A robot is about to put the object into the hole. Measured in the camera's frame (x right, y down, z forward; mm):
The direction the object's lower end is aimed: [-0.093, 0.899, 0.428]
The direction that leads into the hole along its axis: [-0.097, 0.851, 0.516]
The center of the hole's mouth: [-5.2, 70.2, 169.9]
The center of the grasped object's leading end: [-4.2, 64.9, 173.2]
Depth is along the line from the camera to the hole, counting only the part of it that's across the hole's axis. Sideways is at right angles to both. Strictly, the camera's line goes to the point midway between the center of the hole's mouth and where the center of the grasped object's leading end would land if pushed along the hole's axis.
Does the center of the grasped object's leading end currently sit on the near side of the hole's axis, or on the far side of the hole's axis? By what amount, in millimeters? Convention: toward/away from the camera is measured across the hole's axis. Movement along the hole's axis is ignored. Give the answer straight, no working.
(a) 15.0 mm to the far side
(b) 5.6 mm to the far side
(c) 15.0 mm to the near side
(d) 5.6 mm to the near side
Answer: b
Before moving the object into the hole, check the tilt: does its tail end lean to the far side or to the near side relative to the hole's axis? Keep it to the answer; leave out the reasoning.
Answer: far side
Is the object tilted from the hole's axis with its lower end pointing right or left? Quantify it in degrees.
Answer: right, 1 deg
